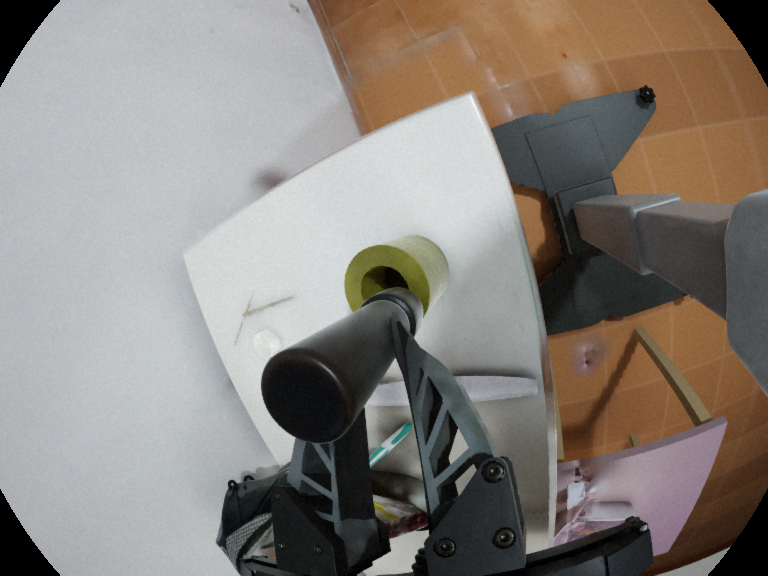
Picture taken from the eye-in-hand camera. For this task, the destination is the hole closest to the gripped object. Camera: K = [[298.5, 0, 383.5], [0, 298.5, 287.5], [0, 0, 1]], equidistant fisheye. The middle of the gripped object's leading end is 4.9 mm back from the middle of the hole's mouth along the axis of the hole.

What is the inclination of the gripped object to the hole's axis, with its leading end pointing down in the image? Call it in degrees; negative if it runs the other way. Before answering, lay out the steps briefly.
Leading end at (398, 311)
50 mm back along its center line: (377, 332)
If it were straight, that would be at (360, 347)
The difference has a component of 17.4 px up in the image
At about 1.93 px/mm, that's 17.4 / 1.93 = 9.0 mm
Its tail end leans asin(9.0 / 50) = 10° that way, so its leading end points down in the image
=> +10

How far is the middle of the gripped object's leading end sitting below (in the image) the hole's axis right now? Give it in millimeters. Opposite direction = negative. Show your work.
Leading end at (398, 311), hole at (384, 291)
Gap along the axis ≈ 4.9 mm
Pushed straight in, it lands at (401, 309)
Its miss has a component of 15.0 px down in the image
Scale that way ≈ 1.51 px/mm
Offset = 15.0 / 1.51 = 9.9 mm
=> +9.9

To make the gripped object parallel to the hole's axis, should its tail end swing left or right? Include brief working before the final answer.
Leading end at (398, 311)
50 mm back along its center line: (377, 332)
If it were straight, that would be at (360, 347)
The difference has a component of 16.0 px right
At about 1.99 px/mm, that's 16.0 / 1.99 = 8.0 mm
Its tail end leans asin(8.0 / 50) = 9° that way, so its leading end points left
=> Left
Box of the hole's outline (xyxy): [361, 265, 408, 316]
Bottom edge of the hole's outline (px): (384, 316)
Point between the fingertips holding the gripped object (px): (365, 324)
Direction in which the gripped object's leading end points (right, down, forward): [0.24, -0.11, 0.96]
